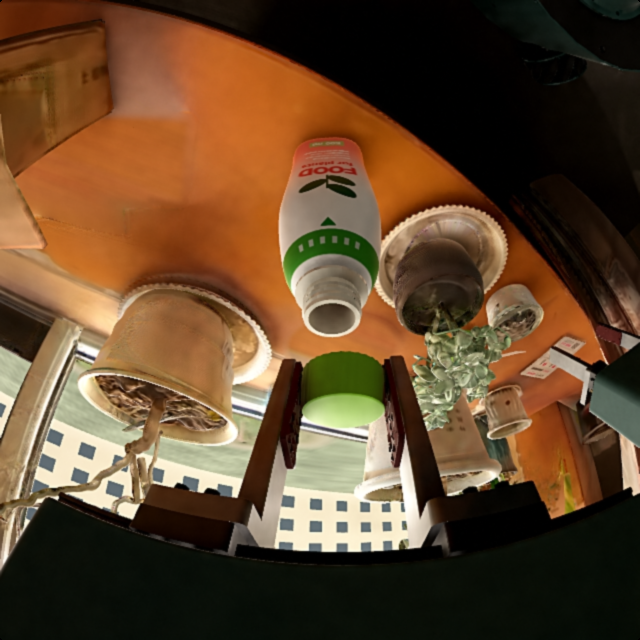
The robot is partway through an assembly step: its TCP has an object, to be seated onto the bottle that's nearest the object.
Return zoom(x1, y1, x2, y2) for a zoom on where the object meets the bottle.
zoom(210, 250, 420, 460)
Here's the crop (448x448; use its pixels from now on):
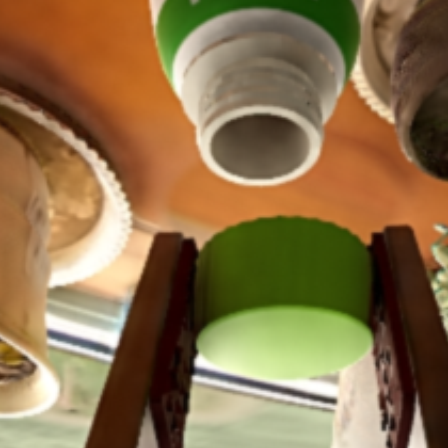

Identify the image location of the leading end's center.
[283, 266]

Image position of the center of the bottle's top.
[260, 148]

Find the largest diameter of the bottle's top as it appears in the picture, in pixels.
120 px

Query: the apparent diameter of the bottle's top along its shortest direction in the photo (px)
80 px

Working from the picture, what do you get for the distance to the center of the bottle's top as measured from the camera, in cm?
13.5 cm

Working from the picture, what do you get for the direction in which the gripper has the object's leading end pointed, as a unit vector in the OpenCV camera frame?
[0.02, -0.74, 0.67]

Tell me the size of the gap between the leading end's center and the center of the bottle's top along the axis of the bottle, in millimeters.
27.1 mm

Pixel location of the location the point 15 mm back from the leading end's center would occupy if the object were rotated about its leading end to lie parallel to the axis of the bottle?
[285, 342]

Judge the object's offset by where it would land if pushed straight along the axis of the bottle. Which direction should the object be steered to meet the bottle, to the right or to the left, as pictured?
It should be steered to the left.

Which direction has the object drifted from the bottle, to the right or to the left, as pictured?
It has drifted to the right.

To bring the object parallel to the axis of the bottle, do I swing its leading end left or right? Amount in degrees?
0°

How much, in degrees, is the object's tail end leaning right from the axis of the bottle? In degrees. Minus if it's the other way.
0

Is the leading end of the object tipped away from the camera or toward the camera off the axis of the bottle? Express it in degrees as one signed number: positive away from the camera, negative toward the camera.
1
